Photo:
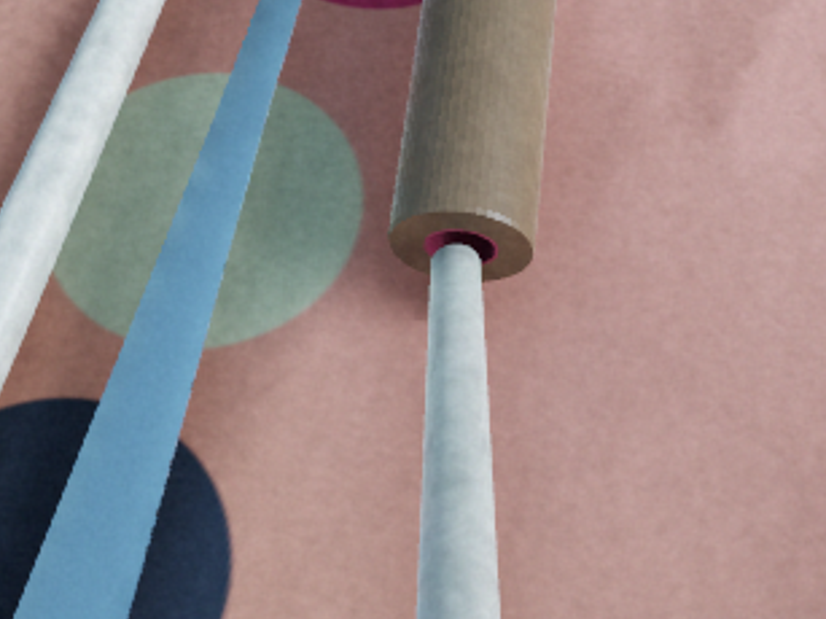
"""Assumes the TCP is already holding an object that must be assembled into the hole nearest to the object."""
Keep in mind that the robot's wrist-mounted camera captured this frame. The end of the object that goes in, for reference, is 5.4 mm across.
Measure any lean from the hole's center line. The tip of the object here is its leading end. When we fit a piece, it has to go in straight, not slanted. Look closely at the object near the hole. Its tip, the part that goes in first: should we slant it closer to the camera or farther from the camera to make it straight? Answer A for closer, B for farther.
A

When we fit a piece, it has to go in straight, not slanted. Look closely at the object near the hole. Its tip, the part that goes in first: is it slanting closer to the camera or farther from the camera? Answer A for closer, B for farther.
B

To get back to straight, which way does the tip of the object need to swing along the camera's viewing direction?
Toward the camera

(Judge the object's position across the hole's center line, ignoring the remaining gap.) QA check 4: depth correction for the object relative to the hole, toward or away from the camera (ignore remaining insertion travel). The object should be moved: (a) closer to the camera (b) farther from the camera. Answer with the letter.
b

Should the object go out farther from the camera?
Yes

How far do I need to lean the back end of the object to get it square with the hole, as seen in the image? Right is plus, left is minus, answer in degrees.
-4°

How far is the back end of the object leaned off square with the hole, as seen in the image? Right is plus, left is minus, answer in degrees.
4°
